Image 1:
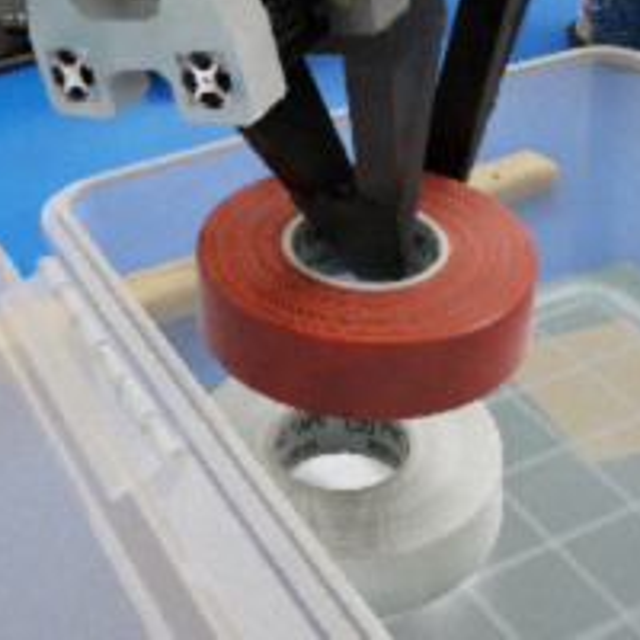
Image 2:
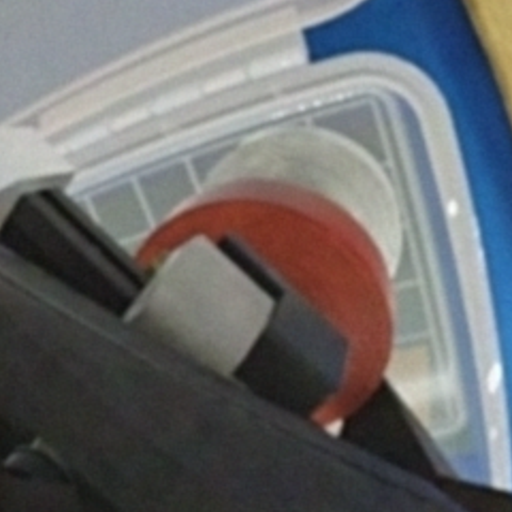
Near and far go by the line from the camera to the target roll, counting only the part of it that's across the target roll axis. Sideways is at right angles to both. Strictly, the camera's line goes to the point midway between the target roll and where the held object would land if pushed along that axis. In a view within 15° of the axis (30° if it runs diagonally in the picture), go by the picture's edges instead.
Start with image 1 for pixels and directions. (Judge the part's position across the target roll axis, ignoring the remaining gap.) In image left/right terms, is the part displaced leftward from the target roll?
No

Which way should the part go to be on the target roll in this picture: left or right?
left

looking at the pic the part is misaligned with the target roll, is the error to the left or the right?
to the right

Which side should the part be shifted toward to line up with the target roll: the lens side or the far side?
the far side

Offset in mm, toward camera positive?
1.7 mm

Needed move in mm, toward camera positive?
-1.7 mm

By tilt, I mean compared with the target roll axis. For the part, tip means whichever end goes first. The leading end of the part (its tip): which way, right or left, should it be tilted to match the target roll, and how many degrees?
Right, 3°
